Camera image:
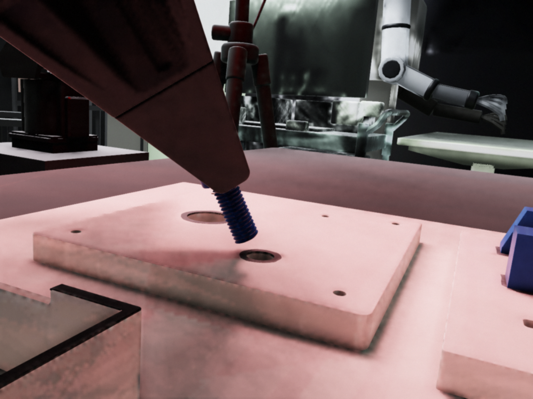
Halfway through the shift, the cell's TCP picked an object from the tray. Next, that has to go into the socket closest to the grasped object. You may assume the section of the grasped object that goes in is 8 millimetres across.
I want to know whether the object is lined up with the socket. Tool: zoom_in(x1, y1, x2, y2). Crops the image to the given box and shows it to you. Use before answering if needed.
zoom_in(210, 160, 310, 260)
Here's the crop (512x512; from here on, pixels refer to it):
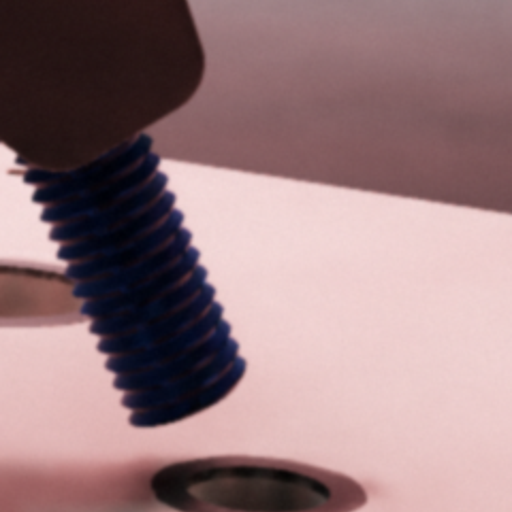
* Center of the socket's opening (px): (257, 488)
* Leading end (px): (189, 395)
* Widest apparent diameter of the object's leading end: 132 px
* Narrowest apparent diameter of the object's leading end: 41 px
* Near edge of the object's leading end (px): (188, 419)
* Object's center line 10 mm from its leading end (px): (127, 251)
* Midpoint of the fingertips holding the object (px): (100, 113)
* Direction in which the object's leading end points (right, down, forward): [0.36, 0.89, 0.26]
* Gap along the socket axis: 4.4 mm
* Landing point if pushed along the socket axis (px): (184, 463)

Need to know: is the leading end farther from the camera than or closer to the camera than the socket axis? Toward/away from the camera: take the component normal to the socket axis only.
Farther

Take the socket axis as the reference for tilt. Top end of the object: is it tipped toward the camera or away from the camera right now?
toward

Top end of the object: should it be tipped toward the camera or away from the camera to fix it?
away

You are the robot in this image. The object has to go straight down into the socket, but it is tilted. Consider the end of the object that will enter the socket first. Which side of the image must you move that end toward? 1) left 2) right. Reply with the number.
1

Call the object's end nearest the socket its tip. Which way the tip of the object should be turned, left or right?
It should be turned to the left.
